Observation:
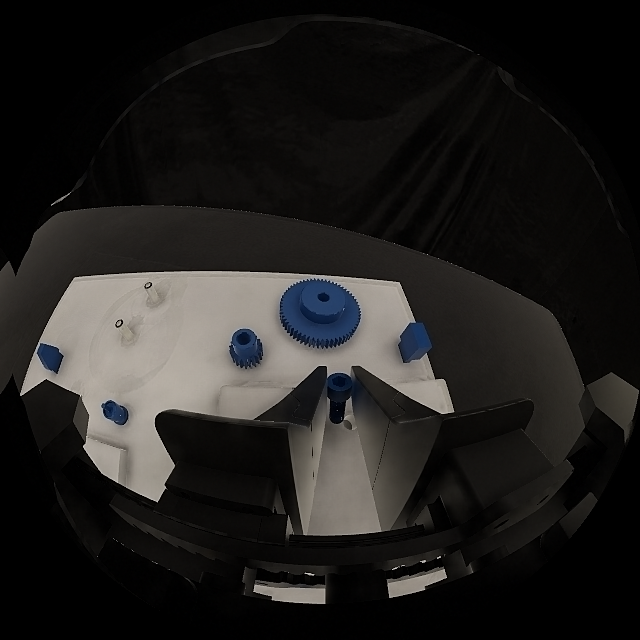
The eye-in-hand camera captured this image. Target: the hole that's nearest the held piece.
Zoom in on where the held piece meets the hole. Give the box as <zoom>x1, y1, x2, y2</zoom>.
<zoom>280, 350, 380, 450</zoom>
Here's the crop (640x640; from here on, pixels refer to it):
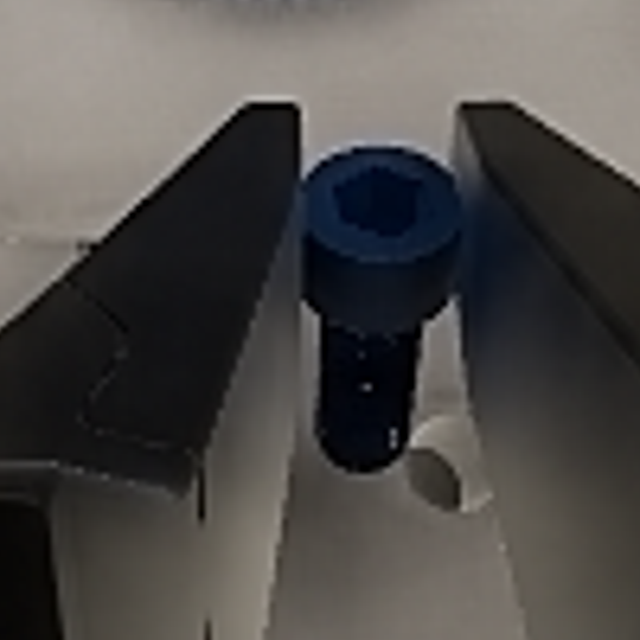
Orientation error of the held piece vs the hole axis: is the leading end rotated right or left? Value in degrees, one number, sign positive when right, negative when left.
+8.2
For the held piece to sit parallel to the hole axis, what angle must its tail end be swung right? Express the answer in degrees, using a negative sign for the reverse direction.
+8.2
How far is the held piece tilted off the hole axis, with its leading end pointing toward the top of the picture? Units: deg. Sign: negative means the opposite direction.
-24.0
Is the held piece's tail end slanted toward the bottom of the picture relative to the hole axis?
No
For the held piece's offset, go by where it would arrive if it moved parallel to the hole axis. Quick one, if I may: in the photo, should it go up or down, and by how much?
Down, 1.0 mm
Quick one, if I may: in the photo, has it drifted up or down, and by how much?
Up, 1.0 mm
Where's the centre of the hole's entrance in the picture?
(455, 461)
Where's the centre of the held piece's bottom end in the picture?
(362, 435)
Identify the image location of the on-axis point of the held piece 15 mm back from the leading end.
(372, 319)
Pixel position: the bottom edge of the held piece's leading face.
(364, 473)
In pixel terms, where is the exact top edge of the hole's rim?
(453, 413)
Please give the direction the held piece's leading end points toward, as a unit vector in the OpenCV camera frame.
[0.00, 0.88, 0.47]
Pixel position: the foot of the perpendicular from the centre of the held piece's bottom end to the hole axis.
(474, 447)
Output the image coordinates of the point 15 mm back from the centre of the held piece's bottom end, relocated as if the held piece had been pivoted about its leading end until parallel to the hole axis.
(407, 390)
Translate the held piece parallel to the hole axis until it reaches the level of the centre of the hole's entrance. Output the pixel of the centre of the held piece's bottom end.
(347, 450)
